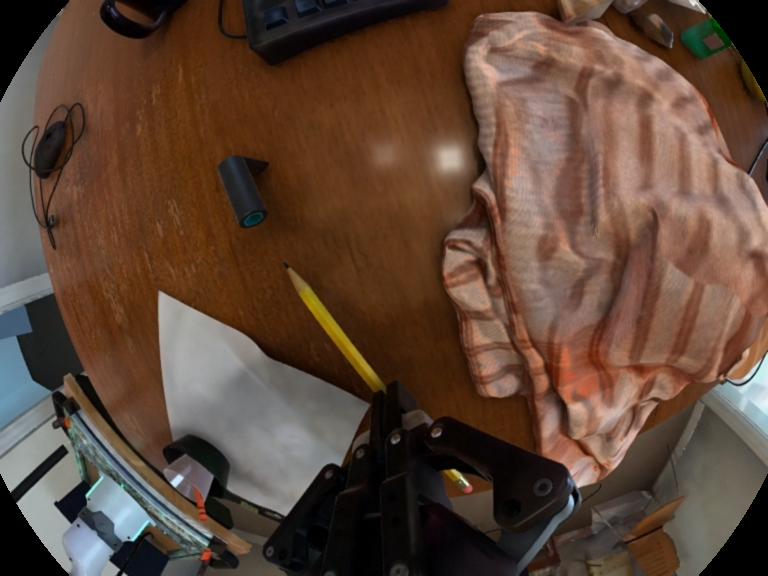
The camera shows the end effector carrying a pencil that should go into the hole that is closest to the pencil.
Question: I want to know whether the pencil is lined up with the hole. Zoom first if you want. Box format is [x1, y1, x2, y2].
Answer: [230, 180, 380, 330]
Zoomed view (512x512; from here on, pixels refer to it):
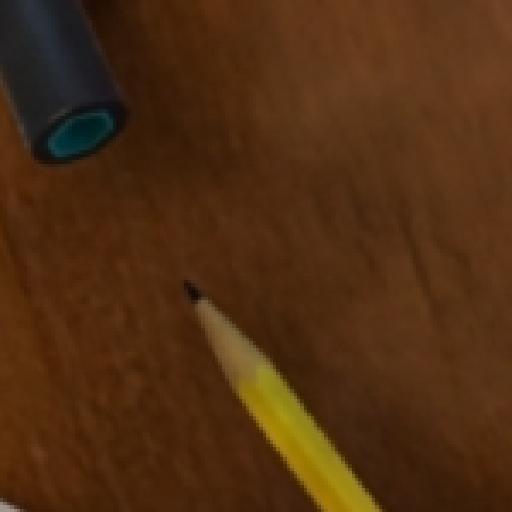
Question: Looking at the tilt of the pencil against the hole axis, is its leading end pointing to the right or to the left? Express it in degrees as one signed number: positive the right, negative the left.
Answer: -8
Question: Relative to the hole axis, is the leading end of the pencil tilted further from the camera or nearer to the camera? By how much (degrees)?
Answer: 6° nearer
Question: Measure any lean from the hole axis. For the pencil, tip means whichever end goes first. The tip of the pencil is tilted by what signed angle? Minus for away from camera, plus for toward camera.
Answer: +6°
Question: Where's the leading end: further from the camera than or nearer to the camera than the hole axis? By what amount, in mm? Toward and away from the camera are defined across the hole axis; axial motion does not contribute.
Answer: 1.4 mm further
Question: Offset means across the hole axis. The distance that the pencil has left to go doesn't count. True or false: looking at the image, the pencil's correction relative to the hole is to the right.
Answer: False
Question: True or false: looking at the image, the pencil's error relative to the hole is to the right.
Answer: True
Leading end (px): (183, 278)
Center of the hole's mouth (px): (80, 134)
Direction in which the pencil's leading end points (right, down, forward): [-0.58, -0.81, -0.08]
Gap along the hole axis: 29.3 mm
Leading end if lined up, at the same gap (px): (153, 290)
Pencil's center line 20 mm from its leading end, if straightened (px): (241, 393)
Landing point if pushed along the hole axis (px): (109, 124)
